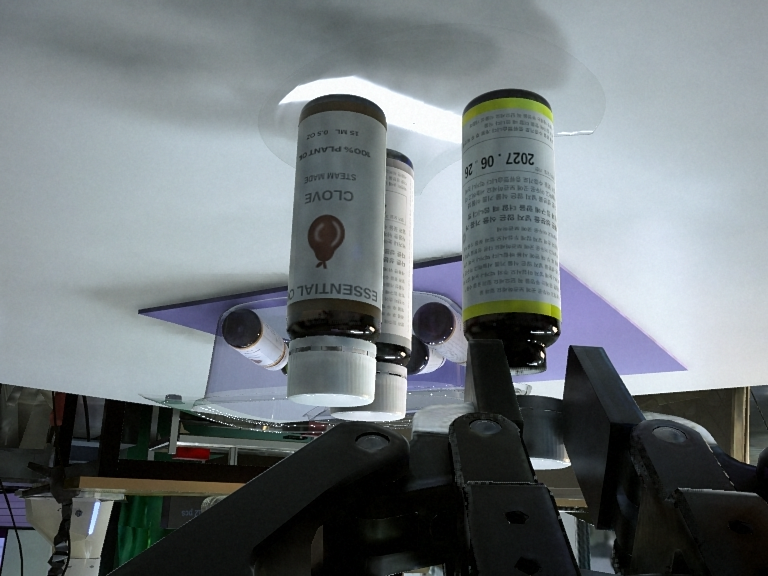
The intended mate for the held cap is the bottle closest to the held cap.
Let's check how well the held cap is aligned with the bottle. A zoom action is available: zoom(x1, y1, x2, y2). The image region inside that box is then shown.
zoom(450, 350, 590, 490)
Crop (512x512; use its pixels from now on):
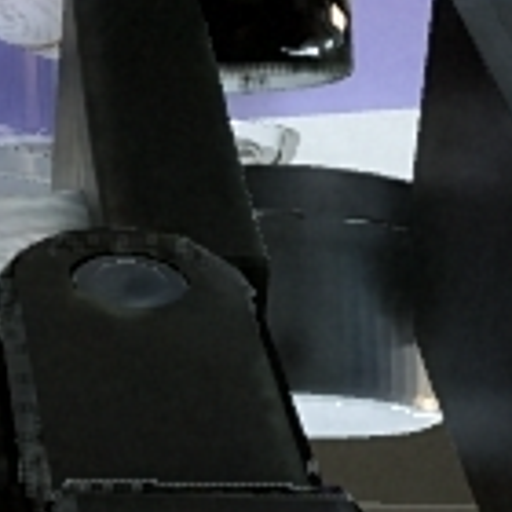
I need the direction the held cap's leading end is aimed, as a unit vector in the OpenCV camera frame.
[0.06, -0.94, 0.33]
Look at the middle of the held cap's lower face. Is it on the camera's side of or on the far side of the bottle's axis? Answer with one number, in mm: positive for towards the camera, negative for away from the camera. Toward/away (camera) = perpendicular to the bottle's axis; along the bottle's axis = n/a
1.9
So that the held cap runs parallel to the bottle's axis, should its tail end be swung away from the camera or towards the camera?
Away
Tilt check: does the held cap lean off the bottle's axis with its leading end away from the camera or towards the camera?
Away
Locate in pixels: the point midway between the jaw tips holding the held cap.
(294, 127)
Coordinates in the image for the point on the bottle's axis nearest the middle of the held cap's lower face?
(231, 200)
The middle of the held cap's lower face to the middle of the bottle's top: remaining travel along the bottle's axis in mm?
8.4 mm
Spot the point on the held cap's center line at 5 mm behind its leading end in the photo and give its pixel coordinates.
(271, 275)
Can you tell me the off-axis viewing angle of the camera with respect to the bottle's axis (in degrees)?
79 deg
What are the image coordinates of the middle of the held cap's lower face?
(270, 196)
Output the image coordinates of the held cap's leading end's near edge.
(271, 162)
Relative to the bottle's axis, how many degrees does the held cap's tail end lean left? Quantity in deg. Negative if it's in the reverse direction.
1
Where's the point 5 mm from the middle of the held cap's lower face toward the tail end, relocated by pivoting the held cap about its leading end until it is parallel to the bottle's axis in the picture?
(272, 275)
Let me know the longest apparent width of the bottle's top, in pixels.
248 px
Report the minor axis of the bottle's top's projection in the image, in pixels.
45 px
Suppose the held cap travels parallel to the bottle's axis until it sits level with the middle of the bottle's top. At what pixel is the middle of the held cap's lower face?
(267, 66)
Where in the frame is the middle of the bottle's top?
(228, 72)
